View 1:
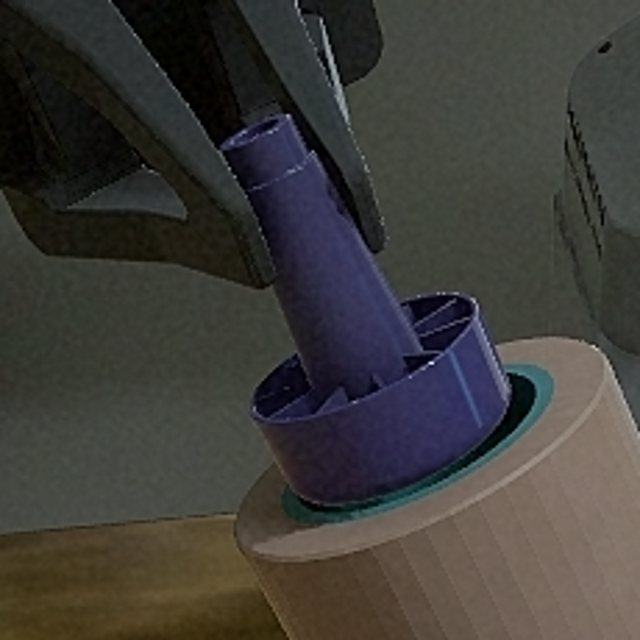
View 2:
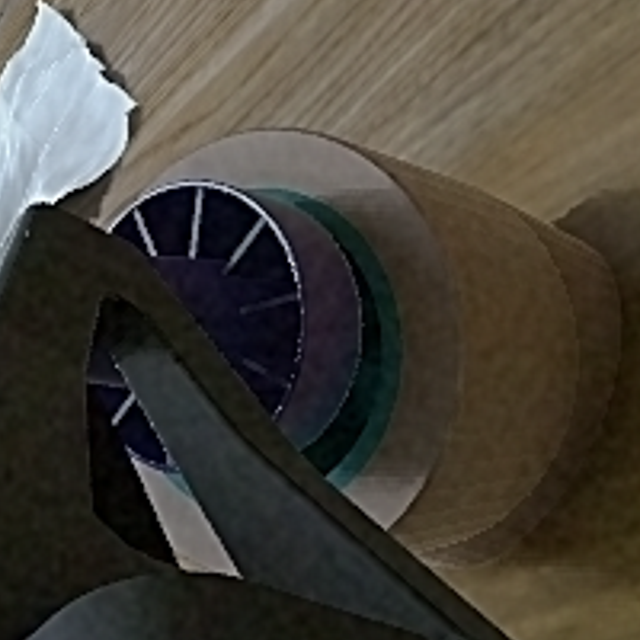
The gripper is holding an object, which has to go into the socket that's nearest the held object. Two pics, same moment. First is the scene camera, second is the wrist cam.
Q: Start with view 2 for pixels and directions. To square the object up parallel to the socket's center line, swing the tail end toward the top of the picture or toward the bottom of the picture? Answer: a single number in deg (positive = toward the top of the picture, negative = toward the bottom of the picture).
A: -1

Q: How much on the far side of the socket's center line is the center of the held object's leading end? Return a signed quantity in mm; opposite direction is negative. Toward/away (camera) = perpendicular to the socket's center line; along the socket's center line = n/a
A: -0.4

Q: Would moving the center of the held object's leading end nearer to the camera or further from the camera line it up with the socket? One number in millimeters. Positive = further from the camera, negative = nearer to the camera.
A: 0.4

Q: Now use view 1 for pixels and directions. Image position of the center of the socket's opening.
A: [415, 440]

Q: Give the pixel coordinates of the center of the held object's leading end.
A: [405, 446]

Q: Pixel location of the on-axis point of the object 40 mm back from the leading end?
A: [286, 198]

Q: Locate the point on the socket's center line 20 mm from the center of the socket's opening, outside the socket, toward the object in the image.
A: [357, 321]

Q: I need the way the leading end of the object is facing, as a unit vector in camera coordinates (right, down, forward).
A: [0.40, 0.80, 0.44]

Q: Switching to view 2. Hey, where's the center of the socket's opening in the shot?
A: [252, 354]

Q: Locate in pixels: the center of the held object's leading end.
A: [254, 332]

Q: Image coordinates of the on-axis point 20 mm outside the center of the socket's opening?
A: [159, 349]

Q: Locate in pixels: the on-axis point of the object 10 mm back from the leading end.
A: [208, 328]

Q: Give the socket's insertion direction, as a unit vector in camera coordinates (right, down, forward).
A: [0.53, 0.02, 0.85]

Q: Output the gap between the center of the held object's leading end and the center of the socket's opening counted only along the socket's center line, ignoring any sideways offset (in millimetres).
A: 0.7 mm

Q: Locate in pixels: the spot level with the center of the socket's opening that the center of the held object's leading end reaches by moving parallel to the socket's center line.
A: [256, 333]

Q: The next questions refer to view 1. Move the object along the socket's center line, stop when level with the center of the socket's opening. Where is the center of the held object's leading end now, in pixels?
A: [407, 450]
